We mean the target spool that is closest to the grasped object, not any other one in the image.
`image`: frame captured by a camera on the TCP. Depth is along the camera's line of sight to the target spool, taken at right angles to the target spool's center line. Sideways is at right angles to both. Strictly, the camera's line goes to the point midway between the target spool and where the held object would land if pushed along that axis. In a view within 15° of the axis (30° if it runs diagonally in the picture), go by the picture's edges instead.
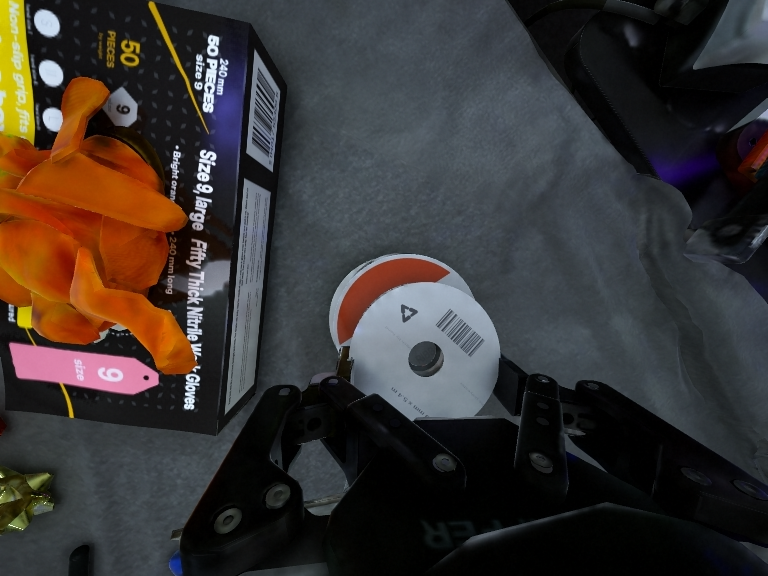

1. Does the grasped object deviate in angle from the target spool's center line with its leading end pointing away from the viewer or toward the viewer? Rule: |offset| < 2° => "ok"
away
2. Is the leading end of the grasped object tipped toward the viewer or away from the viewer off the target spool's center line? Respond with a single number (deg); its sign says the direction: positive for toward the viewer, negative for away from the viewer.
-7
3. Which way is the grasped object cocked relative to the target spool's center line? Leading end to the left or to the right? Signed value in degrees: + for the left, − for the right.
5
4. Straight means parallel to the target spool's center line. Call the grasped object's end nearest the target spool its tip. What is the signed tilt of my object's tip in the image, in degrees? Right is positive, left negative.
-5°
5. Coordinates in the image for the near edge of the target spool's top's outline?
(377, 260)
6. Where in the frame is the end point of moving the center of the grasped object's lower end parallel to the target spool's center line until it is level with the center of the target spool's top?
(415, 339)
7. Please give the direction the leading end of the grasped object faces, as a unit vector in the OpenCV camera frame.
[-0.07, -0.01, 1.00]
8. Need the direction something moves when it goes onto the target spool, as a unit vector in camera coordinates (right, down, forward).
[-0.04, -0.15, 0.99]
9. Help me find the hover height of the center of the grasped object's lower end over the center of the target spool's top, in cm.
1.8
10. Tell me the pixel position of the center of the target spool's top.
(406, 327)
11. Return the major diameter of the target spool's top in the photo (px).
147
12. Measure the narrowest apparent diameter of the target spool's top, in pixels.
140
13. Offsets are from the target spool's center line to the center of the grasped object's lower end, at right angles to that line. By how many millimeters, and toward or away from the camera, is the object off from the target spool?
10 mm away from the camera.
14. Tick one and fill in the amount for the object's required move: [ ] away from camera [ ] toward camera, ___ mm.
Toward camera, 10 mm
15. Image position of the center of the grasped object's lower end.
(419, 349)
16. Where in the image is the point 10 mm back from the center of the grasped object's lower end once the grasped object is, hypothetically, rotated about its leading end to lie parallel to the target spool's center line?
(422, 356)
